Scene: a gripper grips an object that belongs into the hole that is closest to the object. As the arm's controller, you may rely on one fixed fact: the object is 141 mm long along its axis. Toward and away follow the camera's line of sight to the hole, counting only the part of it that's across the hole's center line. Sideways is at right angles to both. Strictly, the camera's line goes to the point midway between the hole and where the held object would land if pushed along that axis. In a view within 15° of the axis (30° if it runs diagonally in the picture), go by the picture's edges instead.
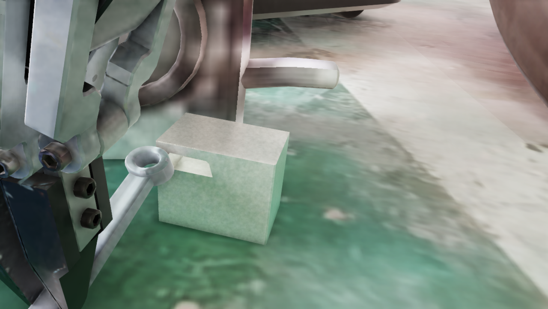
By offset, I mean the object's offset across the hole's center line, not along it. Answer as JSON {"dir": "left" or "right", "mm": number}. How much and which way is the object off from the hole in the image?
{"dir": "left", "mm": 14.7}
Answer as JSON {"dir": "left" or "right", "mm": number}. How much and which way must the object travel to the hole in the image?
{"dir": "right", "mm": 14.7}
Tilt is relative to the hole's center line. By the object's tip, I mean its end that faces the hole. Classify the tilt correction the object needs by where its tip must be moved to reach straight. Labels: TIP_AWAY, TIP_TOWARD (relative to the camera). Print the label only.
TIP_AWAY
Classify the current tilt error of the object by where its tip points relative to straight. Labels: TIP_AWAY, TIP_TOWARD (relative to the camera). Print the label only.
TIP_TOWARD
